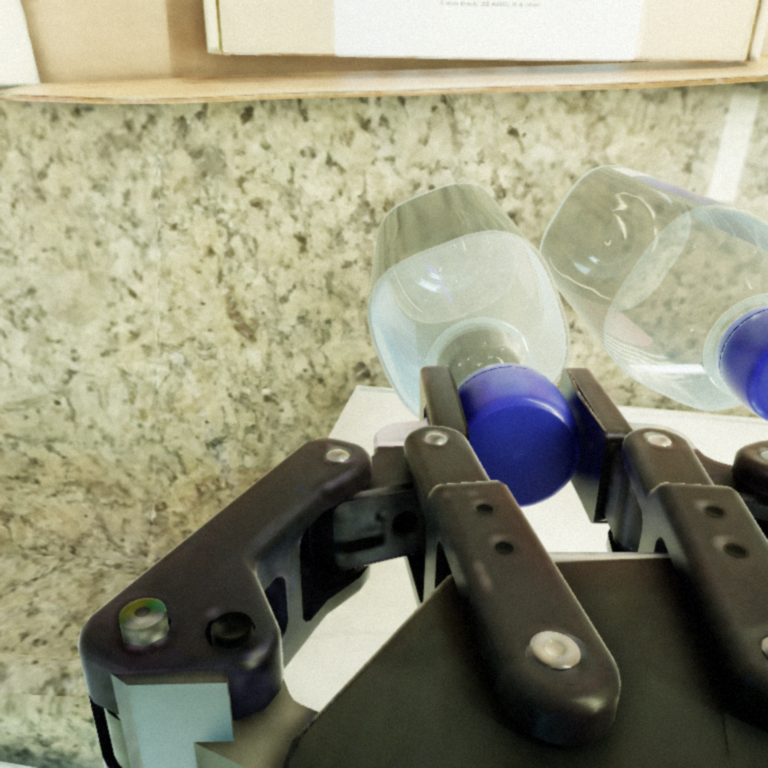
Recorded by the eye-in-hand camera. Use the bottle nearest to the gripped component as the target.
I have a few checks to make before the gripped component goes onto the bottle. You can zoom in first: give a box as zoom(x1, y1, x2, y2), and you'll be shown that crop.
zoom(380, 340, 590, 550)
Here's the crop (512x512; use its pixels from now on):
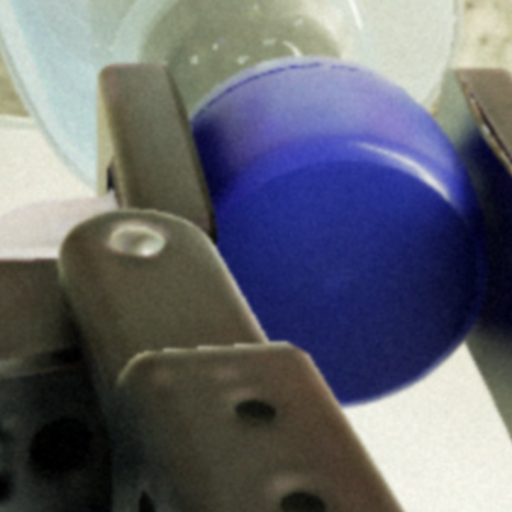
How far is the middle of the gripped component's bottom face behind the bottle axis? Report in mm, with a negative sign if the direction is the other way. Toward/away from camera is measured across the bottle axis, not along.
-2.5
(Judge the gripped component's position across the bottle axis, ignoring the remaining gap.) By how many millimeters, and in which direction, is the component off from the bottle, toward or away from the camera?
2.5 mm toward the camera
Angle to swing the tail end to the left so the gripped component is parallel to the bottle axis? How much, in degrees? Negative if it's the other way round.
1
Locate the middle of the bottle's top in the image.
x=264, y=137
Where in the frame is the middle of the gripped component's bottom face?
x=299, y=179
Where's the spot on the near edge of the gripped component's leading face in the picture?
x=261, y=57
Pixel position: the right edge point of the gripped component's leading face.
x=436, y=138
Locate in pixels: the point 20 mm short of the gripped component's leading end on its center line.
x=333, y=276
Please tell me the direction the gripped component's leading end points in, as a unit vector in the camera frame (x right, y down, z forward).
[0.01, -0.41, 0.91]
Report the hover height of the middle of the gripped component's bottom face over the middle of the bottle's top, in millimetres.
16.7 mm
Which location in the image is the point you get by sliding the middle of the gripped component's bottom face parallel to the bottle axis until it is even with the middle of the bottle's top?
x=277, y=113
